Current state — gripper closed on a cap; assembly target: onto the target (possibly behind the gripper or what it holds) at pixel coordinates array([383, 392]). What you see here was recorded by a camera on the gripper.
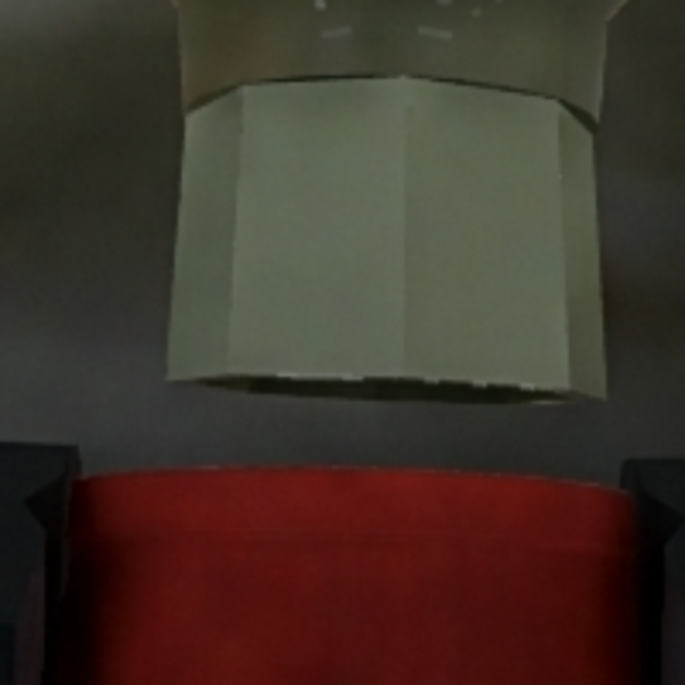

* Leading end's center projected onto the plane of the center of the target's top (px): (352, 388)
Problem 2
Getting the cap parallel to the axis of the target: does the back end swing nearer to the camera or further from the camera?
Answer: Further
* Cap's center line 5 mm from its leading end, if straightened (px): (347, 602)
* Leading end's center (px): (349, 492)
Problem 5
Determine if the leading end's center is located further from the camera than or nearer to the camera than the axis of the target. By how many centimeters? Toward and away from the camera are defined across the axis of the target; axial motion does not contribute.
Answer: Hard to tell from this view: somewhere between 1.20 cm nearer and 0.10 cm further. I'd look again from closer, or from another side.
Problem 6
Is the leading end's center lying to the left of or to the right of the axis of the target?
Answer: Left
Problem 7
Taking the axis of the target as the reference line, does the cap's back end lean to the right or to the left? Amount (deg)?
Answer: 1° right
